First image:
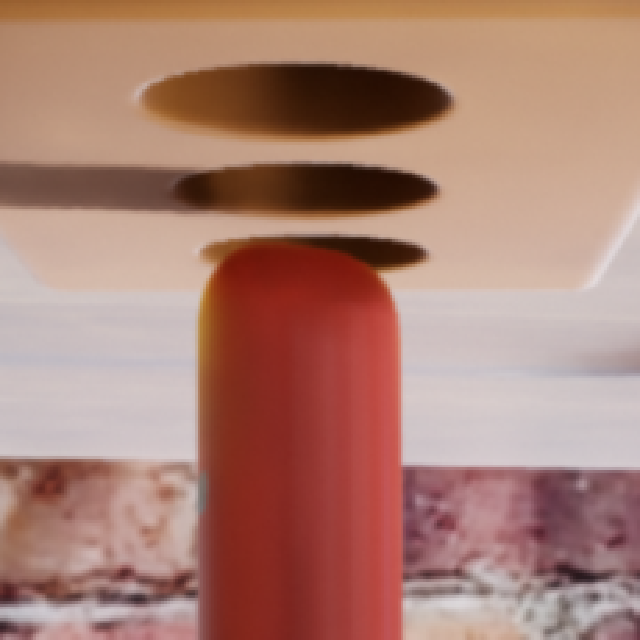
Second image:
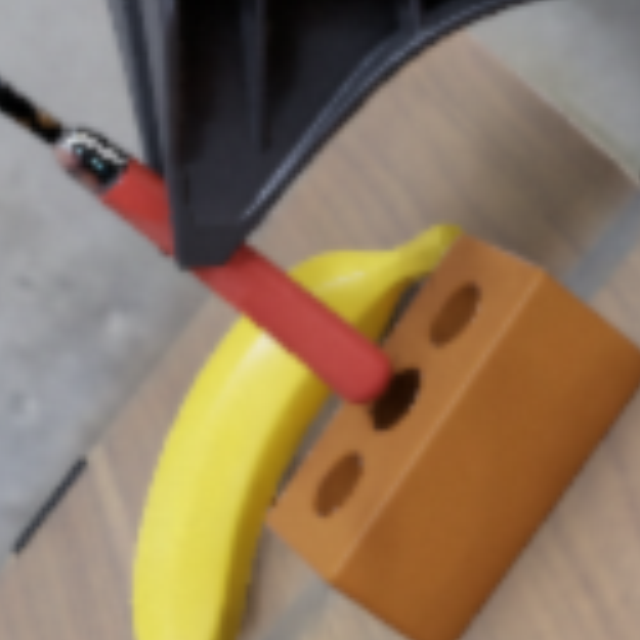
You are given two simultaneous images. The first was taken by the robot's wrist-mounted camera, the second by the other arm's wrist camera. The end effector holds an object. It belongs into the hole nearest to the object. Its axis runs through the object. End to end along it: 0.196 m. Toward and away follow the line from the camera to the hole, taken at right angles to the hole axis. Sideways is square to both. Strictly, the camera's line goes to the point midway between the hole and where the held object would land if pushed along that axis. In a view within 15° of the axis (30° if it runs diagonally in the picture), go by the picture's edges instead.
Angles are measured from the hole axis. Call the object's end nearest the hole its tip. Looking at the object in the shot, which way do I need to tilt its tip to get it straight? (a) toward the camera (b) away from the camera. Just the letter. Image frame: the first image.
a
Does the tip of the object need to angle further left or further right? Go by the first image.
Further left
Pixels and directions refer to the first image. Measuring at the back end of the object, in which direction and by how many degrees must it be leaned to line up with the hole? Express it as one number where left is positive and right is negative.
-4°
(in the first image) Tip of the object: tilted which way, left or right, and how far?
4° to the right
